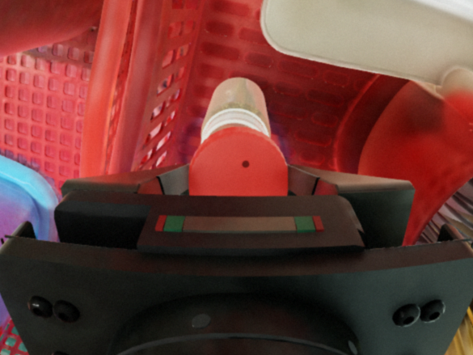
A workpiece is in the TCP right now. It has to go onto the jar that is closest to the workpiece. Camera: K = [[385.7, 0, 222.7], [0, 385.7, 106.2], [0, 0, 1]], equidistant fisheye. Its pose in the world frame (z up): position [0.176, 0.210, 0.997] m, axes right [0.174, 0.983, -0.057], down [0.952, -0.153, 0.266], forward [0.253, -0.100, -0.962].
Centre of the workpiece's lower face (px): (238, 174)
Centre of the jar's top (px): (234, 152)
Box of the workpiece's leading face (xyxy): [190, 126, 286, 219]
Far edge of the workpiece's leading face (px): (235, 219)
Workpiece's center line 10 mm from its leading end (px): (238, 179)
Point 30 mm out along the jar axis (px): (232, 178)
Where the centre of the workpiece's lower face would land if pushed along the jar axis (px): (239, 151)

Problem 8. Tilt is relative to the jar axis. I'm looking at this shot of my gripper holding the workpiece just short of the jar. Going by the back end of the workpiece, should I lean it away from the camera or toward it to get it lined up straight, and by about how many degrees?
Away from the camera, 13°

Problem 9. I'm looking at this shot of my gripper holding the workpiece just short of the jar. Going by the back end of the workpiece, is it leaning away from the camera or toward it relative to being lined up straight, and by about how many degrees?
Toward the camera, 13°

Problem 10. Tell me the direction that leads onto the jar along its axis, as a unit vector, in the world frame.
[0.00, 0.00, -1.00]

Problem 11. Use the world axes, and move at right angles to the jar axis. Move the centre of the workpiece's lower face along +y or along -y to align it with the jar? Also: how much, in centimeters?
0.3 cm -y

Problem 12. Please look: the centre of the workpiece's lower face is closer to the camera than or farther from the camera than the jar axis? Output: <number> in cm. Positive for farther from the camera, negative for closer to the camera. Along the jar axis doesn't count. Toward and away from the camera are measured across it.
0.0

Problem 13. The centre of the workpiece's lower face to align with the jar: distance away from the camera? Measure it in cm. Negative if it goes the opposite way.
0.0

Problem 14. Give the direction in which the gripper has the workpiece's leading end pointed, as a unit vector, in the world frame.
[0.22, -0.05, -0.97]
